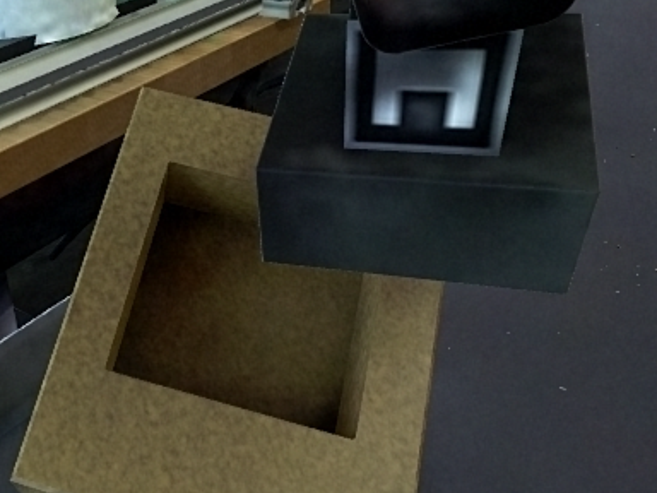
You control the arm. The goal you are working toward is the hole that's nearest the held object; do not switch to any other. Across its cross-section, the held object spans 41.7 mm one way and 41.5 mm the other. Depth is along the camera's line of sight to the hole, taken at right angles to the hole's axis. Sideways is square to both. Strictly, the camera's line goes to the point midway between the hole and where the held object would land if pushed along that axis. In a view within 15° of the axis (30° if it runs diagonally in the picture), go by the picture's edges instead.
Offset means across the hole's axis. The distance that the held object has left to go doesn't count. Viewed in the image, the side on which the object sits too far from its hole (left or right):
Right
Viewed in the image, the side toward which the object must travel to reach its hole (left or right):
Left
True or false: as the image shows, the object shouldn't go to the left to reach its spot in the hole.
False
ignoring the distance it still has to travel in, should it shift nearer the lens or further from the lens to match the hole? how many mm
nearer the lens, 19 mm
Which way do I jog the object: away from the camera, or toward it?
toward
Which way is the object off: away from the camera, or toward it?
away
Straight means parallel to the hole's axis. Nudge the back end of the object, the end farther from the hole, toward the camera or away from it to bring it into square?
Toward the camera
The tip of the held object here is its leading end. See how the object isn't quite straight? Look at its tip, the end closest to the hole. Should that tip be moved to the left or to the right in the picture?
Left
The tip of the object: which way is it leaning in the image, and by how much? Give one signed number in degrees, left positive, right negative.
-20°
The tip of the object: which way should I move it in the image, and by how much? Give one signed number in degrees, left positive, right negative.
20°
